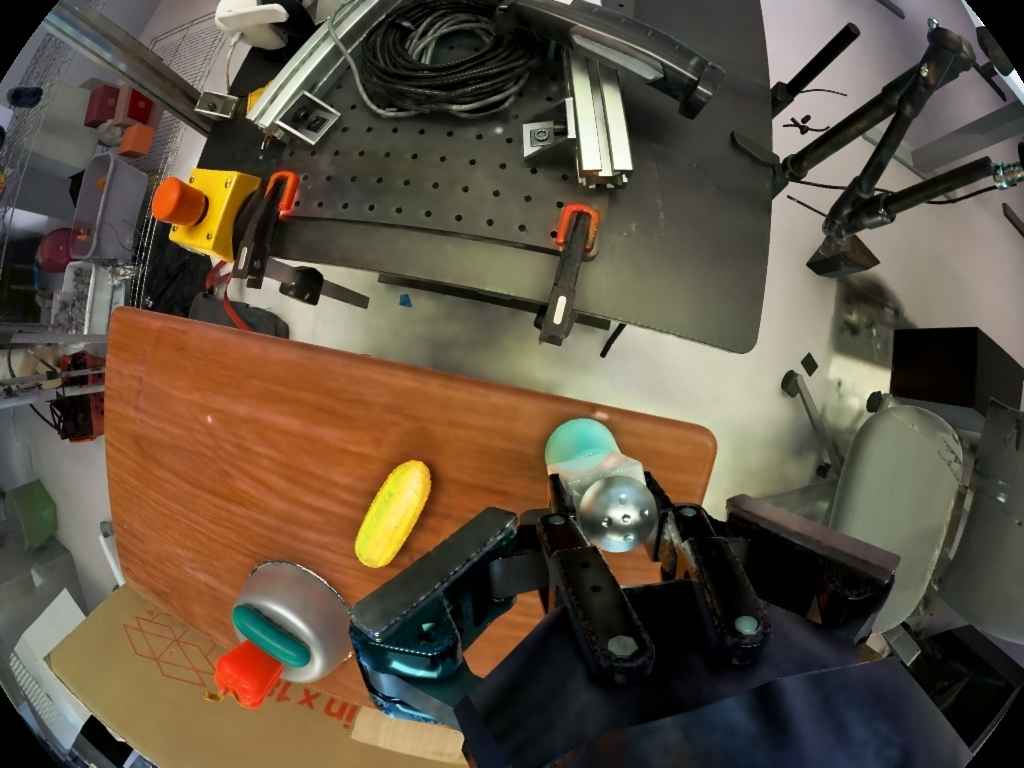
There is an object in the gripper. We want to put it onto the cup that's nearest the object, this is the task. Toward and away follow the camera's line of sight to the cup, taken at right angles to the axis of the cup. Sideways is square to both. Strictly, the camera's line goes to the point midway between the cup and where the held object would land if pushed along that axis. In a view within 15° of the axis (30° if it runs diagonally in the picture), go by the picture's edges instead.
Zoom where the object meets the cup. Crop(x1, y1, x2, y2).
crop(490, 400, 770, 680)
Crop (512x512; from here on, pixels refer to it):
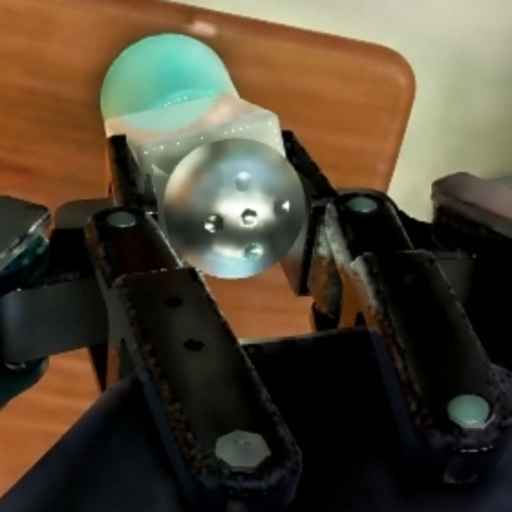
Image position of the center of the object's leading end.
[179, 167]
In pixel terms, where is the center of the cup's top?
[196, 154]
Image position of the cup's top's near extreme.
[169, 98]
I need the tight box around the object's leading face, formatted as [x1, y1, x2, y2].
[103, 91, 252, 243]
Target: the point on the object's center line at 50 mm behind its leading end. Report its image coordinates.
[215, 194]
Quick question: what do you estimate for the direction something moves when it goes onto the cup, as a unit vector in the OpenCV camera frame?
[0.04, -0.07, 1.00]
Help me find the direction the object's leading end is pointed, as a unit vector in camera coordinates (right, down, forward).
[0.03, 0.15, 0.99]
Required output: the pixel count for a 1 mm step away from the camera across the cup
3.2
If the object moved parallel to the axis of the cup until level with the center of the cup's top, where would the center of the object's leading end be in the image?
[171, 150]
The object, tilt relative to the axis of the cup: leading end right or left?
Left
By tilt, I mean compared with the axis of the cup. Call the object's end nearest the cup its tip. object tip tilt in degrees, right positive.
-6
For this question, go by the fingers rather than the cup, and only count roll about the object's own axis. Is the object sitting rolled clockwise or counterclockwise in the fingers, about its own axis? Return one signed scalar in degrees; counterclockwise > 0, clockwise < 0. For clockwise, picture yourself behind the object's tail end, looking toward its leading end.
11
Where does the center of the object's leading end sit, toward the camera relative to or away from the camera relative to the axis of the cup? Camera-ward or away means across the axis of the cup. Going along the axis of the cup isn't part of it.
Toward
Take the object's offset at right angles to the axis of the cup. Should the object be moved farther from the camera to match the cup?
Yes
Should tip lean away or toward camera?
toward
